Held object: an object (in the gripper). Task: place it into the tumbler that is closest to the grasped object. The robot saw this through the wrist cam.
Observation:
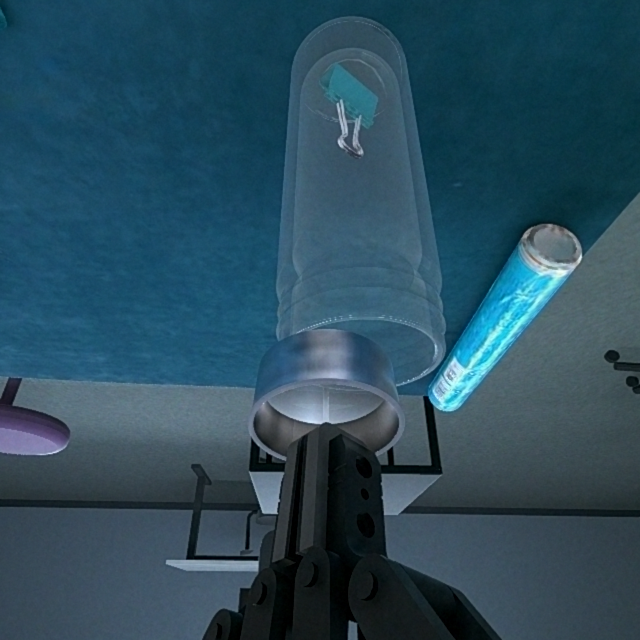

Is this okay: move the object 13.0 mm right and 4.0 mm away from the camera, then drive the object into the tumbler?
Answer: No. Tilt the object's tail end 13° away from the camera, pivoting on its leading end. Then make that move, and push it straight in.
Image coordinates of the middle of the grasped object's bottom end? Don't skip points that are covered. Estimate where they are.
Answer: x=325, y=375
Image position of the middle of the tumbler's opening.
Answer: x=361, y=359
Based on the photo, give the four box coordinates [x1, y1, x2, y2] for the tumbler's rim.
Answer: [287, 320, 435, 388]
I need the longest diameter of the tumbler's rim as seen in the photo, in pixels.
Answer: 148
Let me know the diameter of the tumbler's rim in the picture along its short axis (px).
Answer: 67
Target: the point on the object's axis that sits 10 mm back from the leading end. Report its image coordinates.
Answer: x=325, y=398
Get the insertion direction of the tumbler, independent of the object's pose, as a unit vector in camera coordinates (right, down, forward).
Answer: [0.01, -0.85, 0.53]
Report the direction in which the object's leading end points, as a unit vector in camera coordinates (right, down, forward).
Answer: [0.00, -0.70, 0.71]
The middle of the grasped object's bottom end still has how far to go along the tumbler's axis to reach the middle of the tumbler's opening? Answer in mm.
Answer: 8.2 mm
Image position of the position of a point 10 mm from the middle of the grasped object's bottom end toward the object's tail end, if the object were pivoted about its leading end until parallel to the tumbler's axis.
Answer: x=325, y=401
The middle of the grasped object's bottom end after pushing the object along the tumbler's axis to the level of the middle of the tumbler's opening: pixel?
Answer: x=325, y=354
